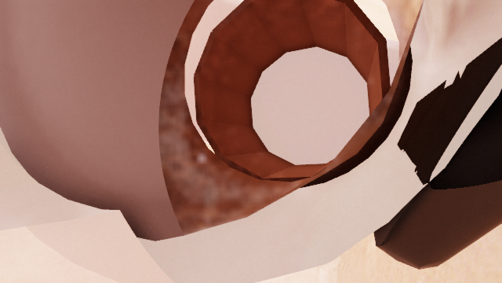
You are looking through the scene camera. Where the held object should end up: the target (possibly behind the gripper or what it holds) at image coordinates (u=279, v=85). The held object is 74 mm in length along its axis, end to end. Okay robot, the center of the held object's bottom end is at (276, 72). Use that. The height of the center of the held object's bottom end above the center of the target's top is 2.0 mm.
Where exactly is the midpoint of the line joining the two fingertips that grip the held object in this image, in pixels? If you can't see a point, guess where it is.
(183, 126)

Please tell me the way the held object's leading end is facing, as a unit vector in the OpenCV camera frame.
[0.38, -0.04, 0.92]

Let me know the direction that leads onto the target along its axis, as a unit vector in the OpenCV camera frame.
[0.35, 0.00, 0.94]

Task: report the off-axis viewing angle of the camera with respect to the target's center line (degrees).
19

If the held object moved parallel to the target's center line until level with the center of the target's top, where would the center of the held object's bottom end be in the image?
(278, 75)

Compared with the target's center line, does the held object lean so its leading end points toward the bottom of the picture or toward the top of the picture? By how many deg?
2 degrees up

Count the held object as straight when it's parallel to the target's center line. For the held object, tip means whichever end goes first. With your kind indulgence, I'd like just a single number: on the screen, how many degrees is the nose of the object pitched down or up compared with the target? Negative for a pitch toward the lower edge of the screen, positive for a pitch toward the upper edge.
+2°

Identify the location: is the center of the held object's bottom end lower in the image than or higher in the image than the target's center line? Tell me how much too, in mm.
2.0 mm higher

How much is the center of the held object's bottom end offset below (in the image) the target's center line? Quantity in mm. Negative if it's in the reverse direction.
-2.0

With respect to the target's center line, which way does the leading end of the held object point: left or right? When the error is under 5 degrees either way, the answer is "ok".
ok

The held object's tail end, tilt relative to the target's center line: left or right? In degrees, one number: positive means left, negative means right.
2

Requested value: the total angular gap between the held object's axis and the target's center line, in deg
2
